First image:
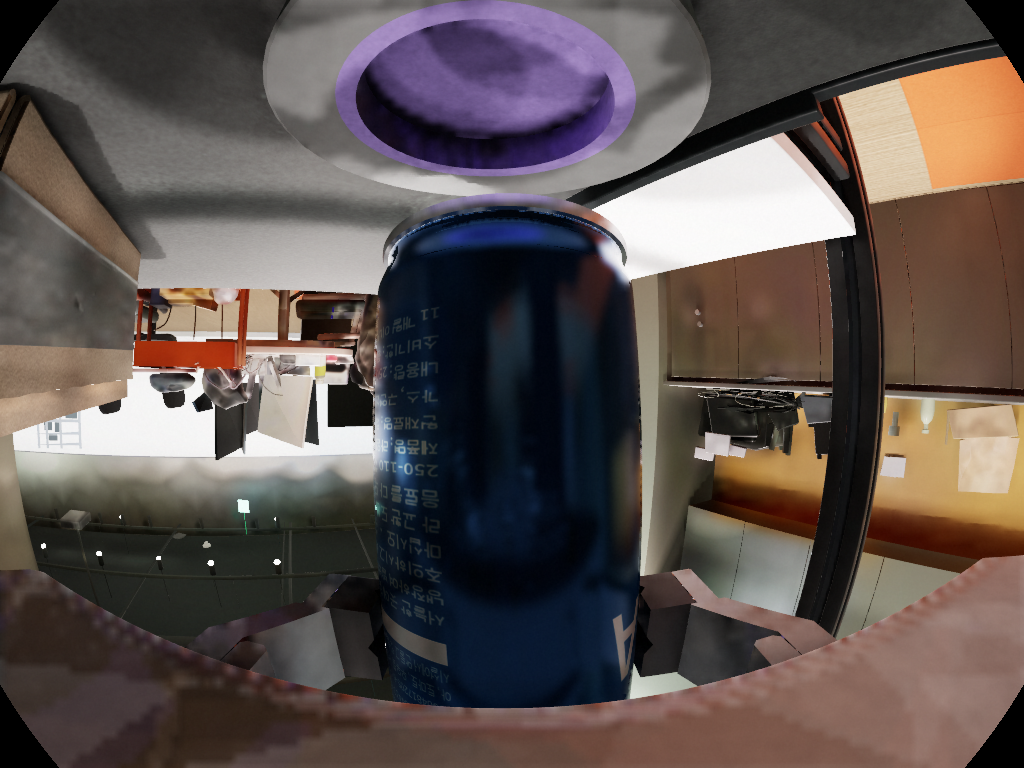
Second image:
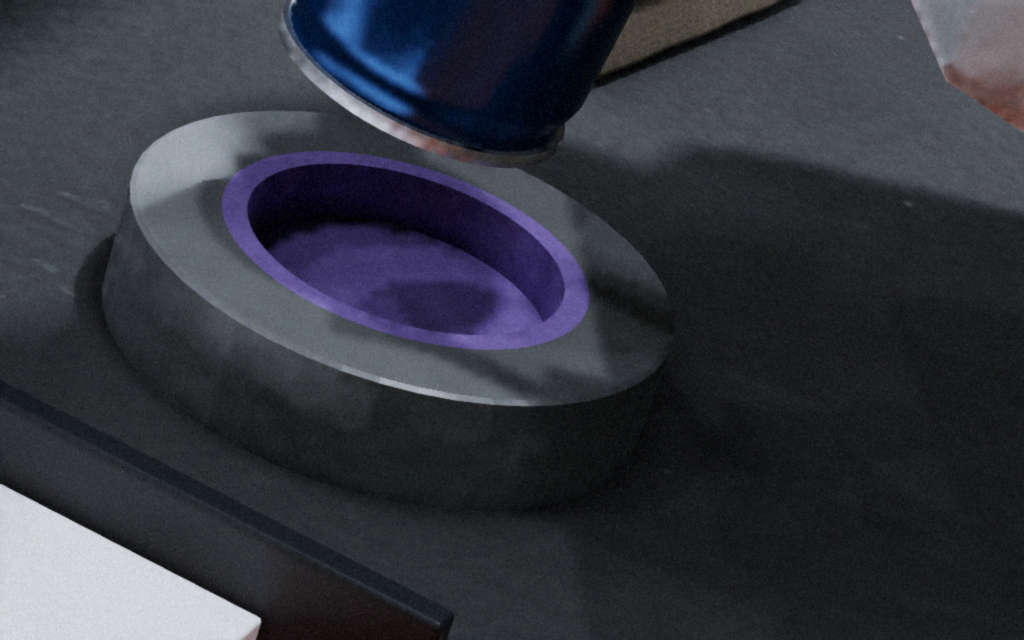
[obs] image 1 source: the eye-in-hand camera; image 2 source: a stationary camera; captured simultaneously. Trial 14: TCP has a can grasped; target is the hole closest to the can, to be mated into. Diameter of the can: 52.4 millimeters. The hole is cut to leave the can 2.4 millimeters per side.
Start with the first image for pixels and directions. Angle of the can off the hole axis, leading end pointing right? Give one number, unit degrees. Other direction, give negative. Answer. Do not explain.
-1

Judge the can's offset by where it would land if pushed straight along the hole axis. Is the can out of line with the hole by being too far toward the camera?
No

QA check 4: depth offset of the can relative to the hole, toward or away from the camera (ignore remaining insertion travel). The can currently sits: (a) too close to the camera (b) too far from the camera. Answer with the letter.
b

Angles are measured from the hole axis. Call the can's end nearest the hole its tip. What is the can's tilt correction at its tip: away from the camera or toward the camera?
The tip needs 8° toward the camera.

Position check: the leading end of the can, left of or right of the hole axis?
Right
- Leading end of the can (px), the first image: (505, 257)
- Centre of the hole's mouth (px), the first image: (484, 111)
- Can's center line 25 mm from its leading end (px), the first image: (506, 371)
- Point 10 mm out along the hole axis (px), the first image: (482, 146)
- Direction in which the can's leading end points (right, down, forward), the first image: [-0.01, -0.99, 0.12]
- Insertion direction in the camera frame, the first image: [0.02, -1.00, -0.02]
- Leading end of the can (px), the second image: (419, 79)
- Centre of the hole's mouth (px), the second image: (407, 246)
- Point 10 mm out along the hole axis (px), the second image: (423, 196)
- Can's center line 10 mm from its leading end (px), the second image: (443, 29)
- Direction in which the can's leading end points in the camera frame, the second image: [-0.42, 0.79, 0.44]
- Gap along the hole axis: 33 mm
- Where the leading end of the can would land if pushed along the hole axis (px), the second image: (365, 250)
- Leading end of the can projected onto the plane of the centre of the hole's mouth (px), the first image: (507, 129)

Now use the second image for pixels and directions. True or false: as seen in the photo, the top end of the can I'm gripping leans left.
False
